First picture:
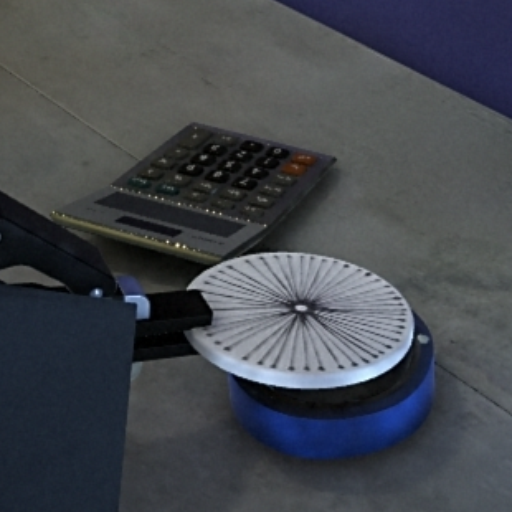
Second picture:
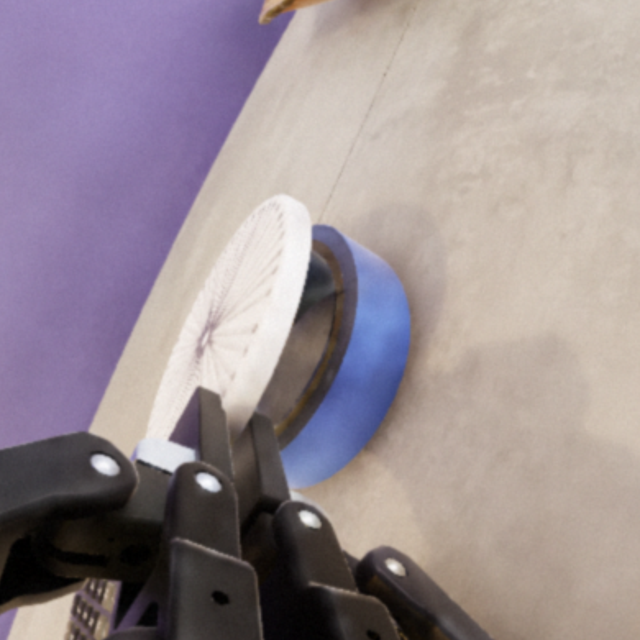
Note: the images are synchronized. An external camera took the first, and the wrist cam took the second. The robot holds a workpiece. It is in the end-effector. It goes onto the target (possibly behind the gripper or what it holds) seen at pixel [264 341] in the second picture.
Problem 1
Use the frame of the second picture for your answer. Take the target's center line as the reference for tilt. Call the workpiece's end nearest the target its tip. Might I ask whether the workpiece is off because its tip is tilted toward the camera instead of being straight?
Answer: Yes
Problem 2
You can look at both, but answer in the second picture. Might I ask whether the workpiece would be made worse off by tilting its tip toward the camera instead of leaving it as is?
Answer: Yes
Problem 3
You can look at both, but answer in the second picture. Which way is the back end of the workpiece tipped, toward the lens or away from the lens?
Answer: Away from the lens
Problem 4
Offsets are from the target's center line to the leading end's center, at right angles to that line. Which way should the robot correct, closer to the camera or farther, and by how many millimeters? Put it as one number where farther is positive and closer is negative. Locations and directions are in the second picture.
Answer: +14 mm
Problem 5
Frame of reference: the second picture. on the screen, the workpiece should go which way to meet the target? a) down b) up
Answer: b
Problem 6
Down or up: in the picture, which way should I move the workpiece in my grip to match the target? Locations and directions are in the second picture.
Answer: up
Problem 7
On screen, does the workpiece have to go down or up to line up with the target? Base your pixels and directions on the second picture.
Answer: Up
